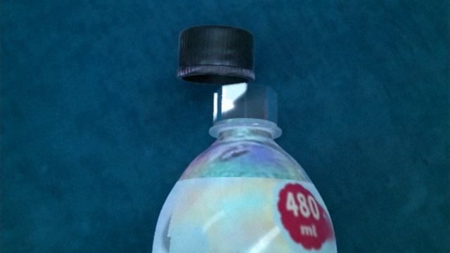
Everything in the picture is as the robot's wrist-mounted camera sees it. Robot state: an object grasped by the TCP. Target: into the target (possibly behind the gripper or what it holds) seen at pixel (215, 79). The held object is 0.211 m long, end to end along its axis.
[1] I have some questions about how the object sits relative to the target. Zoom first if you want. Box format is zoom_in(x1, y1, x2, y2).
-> zoom_in(140, 3, 390, 253)
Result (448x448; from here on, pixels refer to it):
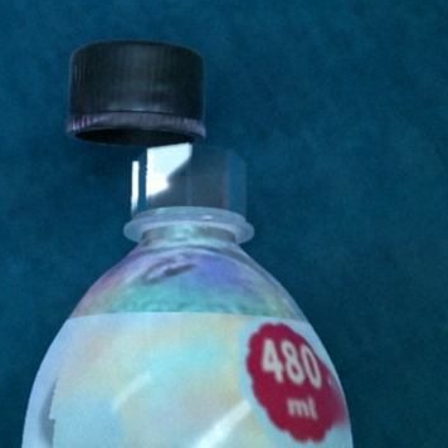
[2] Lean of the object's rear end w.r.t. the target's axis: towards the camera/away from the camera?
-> Towards
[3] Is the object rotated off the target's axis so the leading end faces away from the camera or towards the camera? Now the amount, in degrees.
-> Away, 12°
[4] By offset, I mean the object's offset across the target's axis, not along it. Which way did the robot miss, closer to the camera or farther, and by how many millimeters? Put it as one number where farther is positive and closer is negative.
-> +5 mm
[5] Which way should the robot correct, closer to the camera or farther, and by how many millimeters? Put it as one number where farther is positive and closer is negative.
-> -5 mm
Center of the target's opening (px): (135, 137)
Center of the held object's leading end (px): (189, 162)
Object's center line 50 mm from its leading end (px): (186, 384)
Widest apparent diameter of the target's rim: 121 px
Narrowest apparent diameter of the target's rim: 17 px
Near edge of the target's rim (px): (133, 128)
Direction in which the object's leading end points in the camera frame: [0.02, -0.97, 0.24]
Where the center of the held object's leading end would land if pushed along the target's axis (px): (189, 142)
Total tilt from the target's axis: 12°
